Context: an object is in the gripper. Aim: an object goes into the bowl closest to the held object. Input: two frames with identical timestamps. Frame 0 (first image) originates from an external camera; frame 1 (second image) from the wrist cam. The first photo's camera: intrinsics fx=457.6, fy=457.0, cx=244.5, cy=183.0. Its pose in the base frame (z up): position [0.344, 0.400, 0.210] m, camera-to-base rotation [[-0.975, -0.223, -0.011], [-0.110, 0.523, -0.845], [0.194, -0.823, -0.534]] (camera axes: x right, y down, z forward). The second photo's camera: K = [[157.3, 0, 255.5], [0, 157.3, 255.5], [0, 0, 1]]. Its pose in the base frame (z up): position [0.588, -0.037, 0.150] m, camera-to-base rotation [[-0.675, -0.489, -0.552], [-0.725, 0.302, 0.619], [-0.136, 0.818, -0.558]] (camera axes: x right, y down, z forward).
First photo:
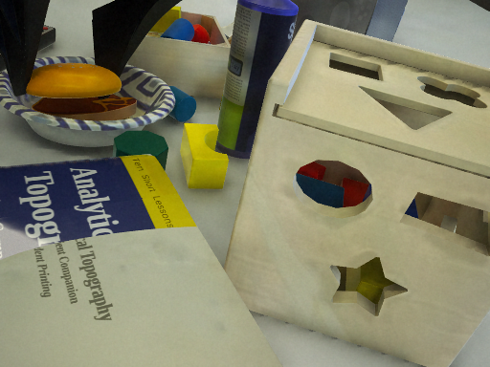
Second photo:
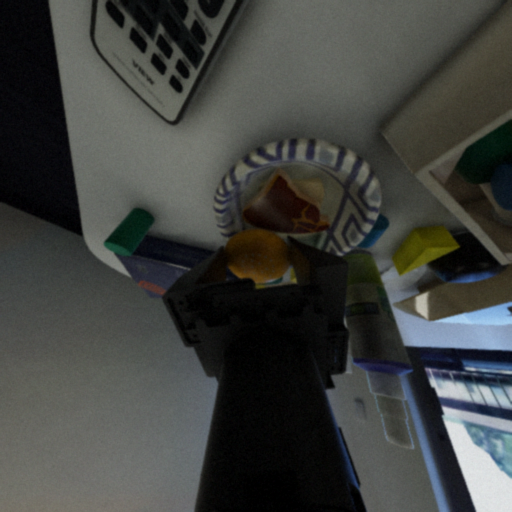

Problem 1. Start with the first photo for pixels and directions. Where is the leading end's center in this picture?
(73, 91)
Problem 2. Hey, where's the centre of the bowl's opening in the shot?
(89, 85)
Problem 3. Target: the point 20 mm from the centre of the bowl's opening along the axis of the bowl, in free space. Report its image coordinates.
(89, 64)
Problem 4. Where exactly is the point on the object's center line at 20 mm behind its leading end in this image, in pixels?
(70, 65)
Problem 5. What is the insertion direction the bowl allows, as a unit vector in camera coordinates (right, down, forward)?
[-0.19, 0.82, 0.53]
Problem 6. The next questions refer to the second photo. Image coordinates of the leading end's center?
(257, 255)
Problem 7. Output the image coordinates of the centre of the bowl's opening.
(287, 229)
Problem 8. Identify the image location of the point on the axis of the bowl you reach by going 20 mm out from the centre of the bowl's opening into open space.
(287, 245)
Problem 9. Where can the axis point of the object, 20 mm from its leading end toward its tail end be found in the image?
(255, 267)
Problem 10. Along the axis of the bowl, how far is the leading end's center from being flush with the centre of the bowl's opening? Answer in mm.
12 mm
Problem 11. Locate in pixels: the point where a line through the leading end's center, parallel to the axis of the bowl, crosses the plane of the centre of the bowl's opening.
(258, 246)
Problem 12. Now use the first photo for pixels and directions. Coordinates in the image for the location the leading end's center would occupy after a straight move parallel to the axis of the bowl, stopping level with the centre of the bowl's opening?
(73, 105)
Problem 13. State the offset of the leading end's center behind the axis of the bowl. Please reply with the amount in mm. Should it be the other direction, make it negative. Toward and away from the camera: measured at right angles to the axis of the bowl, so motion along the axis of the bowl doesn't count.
-41
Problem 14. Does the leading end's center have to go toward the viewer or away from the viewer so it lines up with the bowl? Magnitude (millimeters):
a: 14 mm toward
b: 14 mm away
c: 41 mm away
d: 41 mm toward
c
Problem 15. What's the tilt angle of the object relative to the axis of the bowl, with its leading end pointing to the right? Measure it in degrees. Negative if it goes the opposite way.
5
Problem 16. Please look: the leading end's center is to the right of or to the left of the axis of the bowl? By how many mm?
left, 13 mm
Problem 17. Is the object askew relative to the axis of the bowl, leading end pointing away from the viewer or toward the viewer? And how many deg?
toward, 15 degrees
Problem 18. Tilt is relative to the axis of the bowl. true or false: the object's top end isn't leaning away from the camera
false
